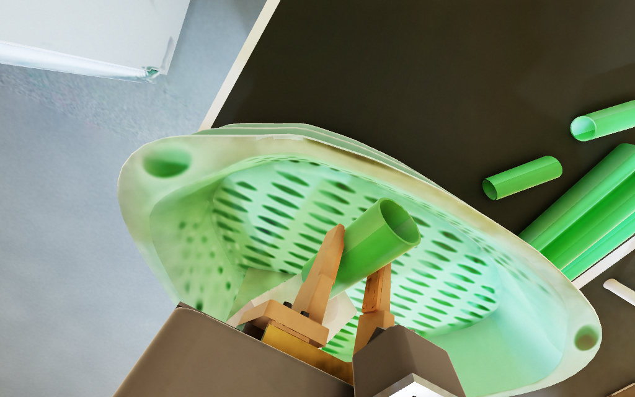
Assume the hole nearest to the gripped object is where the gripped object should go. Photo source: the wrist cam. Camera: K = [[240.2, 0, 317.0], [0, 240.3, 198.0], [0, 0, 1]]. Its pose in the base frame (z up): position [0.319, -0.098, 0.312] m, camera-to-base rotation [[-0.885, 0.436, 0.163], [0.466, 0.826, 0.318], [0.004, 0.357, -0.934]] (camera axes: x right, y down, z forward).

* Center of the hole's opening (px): (320, 300)
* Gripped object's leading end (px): (319, 279)
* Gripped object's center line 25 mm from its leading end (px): (341, 263)
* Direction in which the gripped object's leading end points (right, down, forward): [-0.55, 0.60, 0.58]
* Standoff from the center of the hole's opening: 15.2 mm
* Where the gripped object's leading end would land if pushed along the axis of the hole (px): (308, 287)
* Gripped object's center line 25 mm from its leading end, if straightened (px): (341, 264)
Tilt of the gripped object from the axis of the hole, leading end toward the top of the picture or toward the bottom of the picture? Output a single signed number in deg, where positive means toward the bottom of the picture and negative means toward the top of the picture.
1
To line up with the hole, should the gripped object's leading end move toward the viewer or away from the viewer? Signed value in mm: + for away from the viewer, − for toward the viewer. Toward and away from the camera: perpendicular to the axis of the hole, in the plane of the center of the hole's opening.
3.8
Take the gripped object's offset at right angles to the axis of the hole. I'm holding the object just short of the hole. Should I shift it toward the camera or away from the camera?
I should shift it away from the camera.
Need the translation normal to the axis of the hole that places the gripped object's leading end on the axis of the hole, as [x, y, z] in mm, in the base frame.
[-4.0, 11.6, 4.4]
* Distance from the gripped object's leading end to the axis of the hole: 13.1 mm
